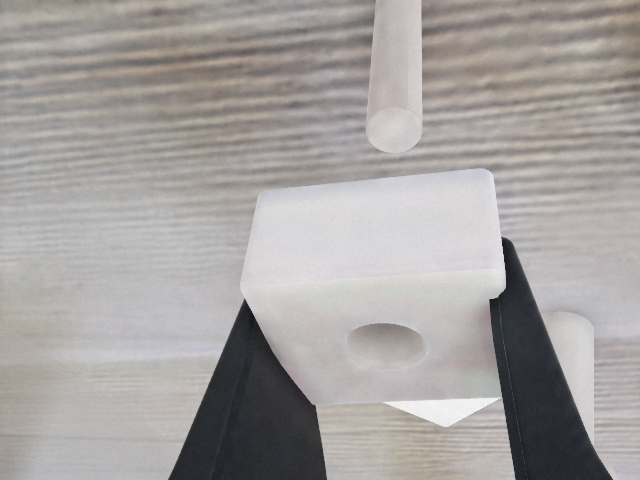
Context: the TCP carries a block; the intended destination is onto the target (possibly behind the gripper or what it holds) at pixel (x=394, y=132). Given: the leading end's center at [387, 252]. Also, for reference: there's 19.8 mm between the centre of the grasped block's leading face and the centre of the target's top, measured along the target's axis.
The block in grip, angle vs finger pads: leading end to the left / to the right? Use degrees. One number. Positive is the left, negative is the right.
1
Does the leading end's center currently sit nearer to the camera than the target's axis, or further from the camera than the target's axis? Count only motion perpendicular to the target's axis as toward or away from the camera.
further
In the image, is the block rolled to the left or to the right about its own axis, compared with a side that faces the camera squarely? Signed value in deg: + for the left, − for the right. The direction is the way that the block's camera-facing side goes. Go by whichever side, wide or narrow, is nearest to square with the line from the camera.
10
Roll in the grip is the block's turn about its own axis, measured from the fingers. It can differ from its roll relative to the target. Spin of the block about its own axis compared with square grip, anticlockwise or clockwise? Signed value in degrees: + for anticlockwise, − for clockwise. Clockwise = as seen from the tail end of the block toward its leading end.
-9
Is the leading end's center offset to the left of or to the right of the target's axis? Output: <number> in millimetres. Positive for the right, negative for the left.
-0.3
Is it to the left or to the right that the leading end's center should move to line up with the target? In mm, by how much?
0.3 mm right
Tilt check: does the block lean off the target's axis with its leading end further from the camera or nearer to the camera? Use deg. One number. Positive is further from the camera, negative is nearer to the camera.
-1
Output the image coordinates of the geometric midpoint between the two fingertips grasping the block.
[393, 287]
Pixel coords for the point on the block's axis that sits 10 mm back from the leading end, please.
[386, 310]
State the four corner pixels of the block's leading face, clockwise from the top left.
[255, 190], [494, 163], [502, 305], [308, 318]
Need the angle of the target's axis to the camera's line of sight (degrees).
38
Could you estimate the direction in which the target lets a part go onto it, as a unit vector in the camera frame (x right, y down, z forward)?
[0.10, -0.74, 0.67]
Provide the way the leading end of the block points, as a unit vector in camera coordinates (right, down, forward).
[0.08, -0.75, 0.66]
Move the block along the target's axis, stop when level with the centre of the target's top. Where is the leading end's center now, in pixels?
[391, 159]
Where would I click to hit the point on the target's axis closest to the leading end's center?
[390, 225]
